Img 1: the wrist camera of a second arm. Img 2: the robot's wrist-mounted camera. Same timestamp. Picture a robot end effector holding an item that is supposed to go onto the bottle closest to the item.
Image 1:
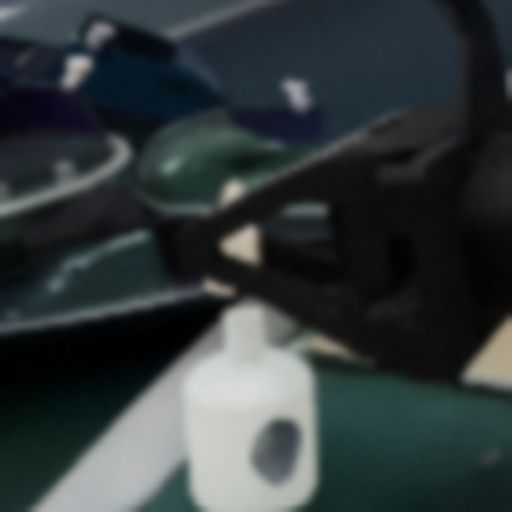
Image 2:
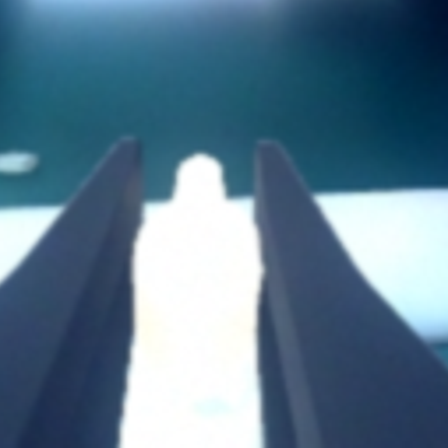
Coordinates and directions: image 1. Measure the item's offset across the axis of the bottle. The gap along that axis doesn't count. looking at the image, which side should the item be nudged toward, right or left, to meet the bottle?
right
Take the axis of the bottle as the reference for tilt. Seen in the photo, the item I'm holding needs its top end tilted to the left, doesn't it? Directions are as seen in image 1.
Yes
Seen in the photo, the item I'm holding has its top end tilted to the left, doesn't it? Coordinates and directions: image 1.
No
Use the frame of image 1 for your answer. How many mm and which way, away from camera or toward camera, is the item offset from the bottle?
0.8 mm toward the camera.
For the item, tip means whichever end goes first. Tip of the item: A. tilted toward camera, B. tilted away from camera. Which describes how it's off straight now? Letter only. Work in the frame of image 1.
B
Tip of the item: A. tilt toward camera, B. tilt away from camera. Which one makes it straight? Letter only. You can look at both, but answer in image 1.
A
